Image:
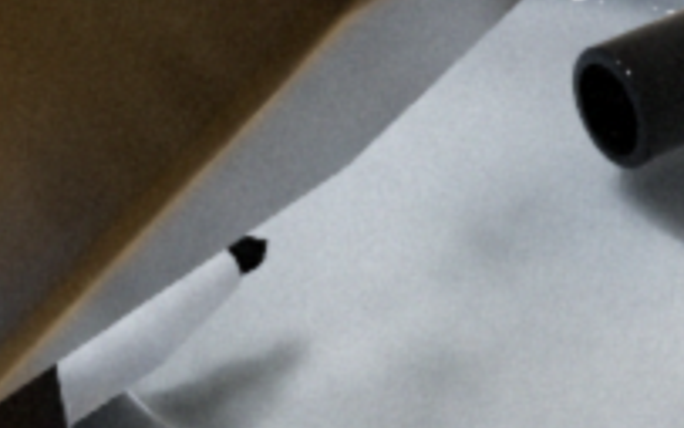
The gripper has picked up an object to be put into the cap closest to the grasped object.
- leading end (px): [268, 240]
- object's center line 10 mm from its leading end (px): [157, 308]
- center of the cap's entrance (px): [608, 109]
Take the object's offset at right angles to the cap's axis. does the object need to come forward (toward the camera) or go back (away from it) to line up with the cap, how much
forward, 2.2 mm
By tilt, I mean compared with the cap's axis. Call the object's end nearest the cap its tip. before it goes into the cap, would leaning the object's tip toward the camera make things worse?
no
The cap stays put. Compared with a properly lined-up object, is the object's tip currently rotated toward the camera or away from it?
The tip is rotated 8.9° away from the camera.
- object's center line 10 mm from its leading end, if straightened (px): [139, 294]
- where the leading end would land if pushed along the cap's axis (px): [591, 104]
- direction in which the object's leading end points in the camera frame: [0.61, -0.38, 0.69]
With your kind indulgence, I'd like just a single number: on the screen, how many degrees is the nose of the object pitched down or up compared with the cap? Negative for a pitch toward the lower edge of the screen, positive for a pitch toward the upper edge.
+7.5°
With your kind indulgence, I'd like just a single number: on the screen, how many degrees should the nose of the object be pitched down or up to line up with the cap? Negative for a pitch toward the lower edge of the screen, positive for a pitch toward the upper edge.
-7.5°
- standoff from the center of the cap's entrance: 27.8 mm
